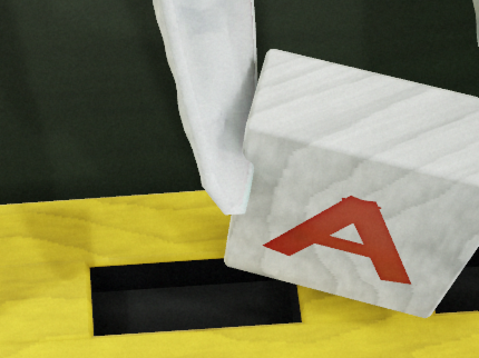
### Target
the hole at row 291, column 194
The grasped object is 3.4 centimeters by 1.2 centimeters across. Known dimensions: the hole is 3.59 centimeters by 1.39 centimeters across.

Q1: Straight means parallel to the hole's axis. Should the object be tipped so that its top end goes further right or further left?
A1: left

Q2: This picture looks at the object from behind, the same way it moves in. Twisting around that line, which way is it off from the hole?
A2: Clockwise.

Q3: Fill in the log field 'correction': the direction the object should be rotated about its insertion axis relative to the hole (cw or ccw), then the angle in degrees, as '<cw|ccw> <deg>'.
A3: ccw 19.8

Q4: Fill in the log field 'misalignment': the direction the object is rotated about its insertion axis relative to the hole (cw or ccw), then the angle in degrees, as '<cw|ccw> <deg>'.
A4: cw 19.8

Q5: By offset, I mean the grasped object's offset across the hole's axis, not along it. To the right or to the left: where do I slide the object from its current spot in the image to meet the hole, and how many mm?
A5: To the left, 22.0 mm

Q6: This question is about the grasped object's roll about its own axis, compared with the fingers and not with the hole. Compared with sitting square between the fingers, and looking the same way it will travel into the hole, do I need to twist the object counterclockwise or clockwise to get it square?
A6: counterclockwise

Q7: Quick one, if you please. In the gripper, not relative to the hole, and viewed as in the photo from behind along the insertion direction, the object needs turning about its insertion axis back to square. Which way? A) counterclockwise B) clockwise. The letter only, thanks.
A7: A

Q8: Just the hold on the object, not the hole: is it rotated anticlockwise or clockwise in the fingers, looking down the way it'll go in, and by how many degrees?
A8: Clockwise, 19.2°

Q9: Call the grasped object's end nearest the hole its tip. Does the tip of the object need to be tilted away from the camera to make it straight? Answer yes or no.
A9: no

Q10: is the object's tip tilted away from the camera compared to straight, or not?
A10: yes
